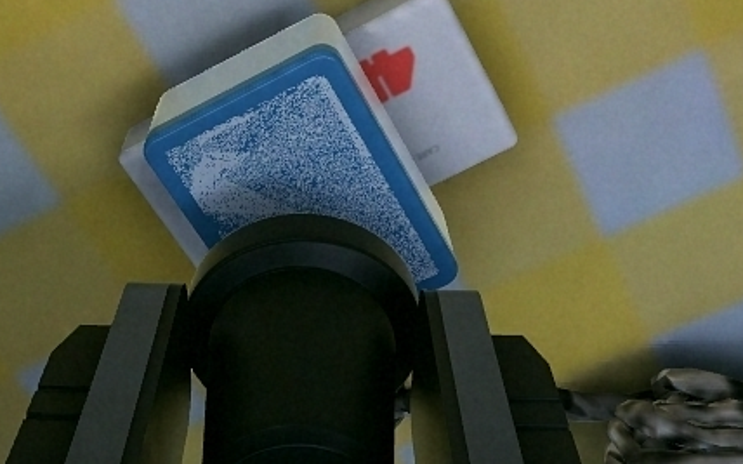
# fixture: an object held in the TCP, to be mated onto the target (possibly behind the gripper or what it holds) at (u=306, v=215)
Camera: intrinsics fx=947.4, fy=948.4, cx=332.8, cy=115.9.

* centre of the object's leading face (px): [302, 306]
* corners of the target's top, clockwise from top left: [132, 145], [331, 42], [466, 279], [284, 362]
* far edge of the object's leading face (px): [303, 395]
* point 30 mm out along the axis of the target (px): [307, 346]
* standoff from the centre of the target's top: 13 mm
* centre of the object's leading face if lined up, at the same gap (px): [306, 266]
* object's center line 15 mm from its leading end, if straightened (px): [303, 381]
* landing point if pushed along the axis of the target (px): [302, 253]
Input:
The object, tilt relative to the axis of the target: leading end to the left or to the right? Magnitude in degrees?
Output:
right, 1 degree
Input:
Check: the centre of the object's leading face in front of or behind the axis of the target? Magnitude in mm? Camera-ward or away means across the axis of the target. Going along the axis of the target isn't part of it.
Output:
behind, 6 mm
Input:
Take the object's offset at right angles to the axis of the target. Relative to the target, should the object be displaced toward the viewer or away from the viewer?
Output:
Toward the viewer
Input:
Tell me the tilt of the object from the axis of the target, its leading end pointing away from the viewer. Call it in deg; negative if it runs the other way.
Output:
-2
